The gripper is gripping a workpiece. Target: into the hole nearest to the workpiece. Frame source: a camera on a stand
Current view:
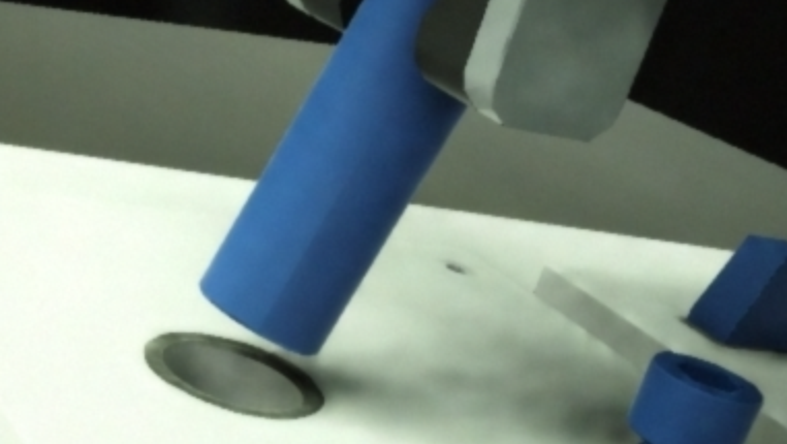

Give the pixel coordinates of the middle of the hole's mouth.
[234, 374]

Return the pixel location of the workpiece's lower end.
[256, 321]

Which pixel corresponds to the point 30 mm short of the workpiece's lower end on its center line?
[391, 92]

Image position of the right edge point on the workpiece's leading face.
[316, 356]

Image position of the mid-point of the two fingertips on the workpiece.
[422, 79]

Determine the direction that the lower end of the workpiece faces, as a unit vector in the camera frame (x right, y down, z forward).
[-0.50, 0.84, 0.20]

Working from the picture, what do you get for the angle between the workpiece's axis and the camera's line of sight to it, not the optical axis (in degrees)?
80°

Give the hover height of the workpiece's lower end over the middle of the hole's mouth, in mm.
5.7 mm

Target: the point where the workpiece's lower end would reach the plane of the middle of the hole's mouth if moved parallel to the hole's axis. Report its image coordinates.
[242, 365]

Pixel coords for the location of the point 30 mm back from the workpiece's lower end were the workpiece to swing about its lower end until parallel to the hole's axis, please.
[337, 72]

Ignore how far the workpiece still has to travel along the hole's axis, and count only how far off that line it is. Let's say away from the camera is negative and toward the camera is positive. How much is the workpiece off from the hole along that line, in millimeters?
-3.5 mm

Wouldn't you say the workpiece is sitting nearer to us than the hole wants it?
No

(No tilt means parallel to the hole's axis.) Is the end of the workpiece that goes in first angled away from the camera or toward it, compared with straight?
toward

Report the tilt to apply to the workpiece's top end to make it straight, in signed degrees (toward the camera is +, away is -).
+9°

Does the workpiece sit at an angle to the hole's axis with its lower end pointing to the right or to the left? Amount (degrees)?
Left, 12°

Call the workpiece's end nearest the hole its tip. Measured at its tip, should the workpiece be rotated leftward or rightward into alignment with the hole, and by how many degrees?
Rightward, 12°
